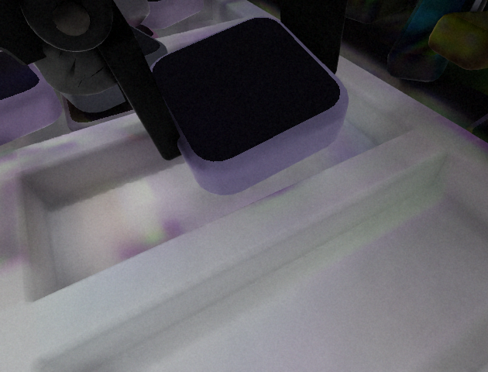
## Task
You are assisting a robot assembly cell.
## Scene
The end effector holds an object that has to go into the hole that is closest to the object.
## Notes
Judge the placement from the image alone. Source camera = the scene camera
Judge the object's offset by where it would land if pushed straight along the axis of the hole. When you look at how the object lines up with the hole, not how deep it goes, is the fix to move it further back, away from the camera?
Yes
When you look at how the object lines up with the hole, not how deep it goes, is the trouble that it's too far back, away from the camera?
No
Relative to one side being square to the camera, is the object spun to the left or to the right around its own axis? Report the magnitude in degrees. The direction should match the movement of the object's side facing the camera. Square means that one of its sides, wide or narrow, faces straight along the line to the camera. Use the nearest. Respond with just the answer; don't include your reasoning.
Right, 22 deg
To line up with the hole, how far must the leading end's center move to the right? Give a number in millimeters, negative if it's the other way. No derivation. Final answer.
-7.3
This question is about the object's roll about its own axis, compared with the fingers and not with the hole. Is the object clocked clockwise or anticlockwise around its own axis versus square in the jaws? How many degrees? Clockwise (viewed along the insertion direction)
Clockwise, 1 deg
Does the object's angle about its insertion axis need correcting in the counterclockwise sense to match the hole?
Yes.
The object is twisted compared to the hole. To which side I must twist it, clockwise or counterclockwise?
Counterclockwise
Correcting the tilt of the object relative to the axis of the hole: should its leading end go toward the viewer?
Yes
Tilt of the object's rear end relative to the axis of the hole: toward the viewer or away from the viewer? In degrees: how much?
Toward, 15 deg
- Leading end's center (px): (246, 116)
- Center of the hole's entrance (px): (227, 151)
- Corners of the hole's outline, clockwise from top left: (18, 176), (328, 72), (415, 128), (28, 303)
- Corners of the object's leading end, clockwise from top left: (154, 99), (271, 46), (351, 136), (212, 209)
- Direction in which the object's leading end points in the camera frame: [0.09, 0.46, 0.88]
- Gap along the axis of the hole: 16.4 mm
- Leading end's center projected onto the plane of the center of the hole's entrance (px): (247, 155)
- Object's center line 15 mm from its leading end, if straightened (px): (244, 72)
